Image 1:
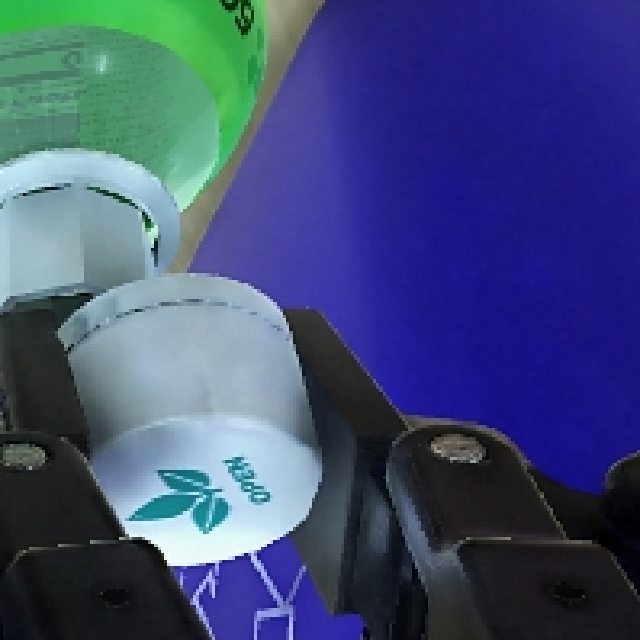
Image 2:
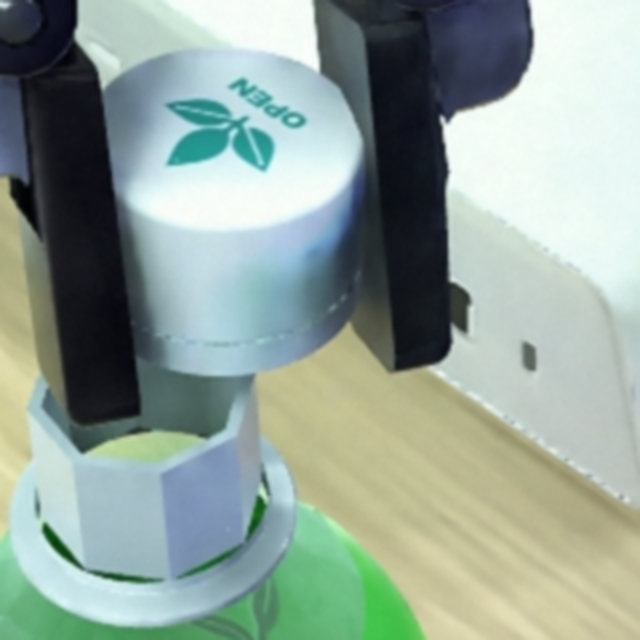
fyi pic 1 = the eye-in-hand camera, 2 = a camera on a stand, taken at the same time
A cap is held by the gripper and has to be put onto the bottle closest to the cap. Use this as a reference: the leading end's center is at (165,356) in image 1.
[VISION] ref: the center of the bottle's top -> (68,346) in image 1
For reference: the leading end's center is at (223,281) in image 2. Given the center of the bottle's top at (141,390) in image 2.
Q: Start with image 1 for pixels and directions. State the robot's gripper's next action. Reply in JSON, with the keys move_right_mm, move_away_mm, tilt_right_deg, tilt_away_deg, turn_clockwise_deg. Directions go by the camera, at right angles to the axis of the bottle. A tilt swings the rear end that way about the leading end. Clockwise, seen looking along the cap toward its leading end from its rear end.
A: {"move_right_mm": -11.8, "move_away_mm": 4.9, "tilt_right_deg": -3, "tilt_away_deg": 1, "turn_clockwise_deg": 0}
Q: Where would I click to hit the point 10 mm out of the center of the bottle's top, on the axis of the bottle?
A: (71,409)
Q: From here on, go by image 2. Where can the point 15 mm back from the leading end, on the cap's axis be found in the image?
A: (222,174)
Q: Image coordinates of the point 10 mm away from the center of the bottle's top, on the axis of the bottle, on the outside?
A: (135,324)
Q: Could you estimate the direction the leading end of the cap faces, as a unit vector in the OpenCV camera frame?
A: [-0.04, 0.72, 0.70]
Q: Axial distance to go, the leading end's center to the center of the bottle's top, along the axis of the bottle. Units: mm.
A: 6.8 mm
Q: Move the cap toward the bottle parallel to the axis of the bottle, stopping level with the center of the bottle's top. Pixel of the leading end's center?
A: (226,326)
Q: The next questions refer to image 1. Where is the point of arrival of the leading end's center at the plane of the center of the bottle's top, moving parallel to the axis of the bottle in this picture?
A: (161,314)
